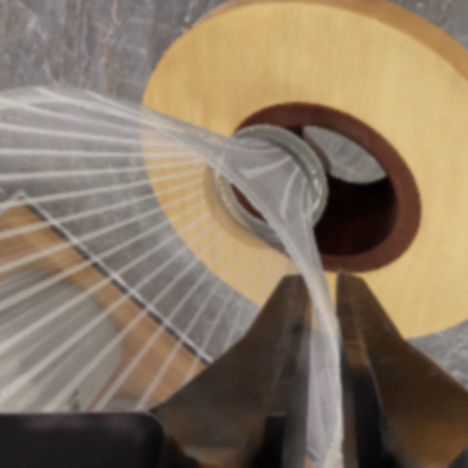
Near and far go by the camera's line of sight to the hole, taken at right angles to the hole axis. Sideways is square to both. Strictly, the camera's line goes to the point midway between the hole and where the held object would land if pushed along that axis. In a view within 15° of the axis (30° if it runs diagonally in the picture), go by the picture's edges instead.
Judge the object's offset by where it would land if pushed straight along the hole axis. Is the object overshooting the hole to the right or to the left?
left

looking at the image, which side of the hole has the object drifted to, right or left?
left

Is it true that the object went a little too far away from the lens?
No

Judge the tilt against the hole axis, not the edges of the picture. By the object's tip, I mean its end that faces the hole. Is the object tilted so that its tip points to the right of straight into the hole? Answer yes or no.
yes

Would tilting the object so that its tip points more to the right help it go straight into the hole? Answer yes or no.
no

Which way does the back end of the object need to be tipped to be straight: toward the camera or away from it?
The back end needs to be tipped away from the camera.
